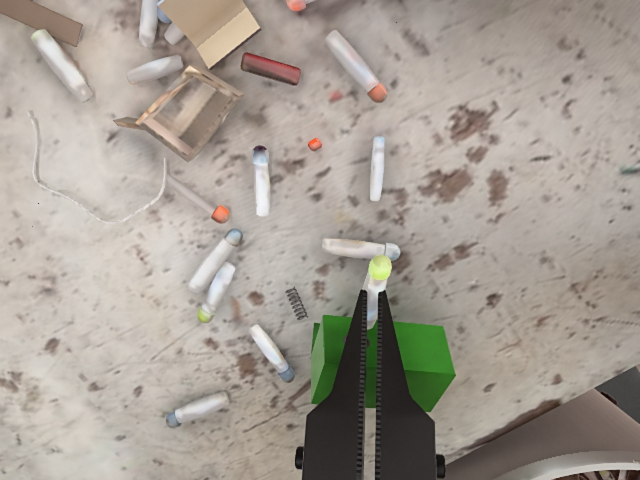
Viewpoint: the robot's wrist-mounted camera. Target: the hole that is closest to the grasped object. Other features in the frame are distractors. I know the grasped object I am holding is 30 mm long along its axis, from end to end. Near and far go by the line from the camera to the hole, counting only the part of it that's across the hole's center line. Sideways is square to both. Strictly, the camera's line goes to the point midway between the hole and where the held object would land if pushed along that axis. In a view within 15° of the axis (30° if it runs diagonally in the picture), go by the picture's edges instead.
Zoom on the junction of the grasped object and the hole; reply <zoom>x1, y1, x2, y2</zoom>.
<zoom>290, 250, 410, 370</zoom>
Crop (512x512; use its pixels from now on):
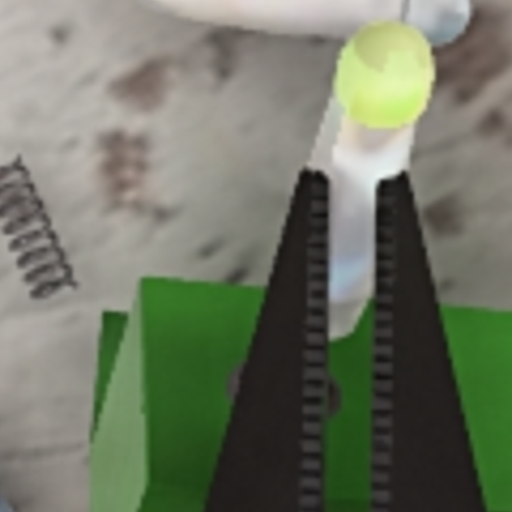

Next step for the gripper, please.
Tilt the grasped object's rear end 4° right and 2° away from the camera, pivoting on its leading end. Move the grasped object 0.5 mm left and 3.0 mm towards the camera. Then slide it straight in.

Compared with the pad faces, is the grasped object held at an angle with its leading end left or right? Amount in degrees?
Left, 9°
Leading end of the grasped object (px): [315, 332]
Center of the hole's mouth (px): [284, 391]
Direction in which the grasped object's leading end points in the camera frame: [-0.09, 0.72, 0.69]
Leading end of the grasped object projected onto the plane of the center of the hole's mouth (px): [303, 363]
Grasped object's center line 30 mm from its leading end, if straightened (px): [432, 37]
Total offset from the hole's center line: 3.0 mm
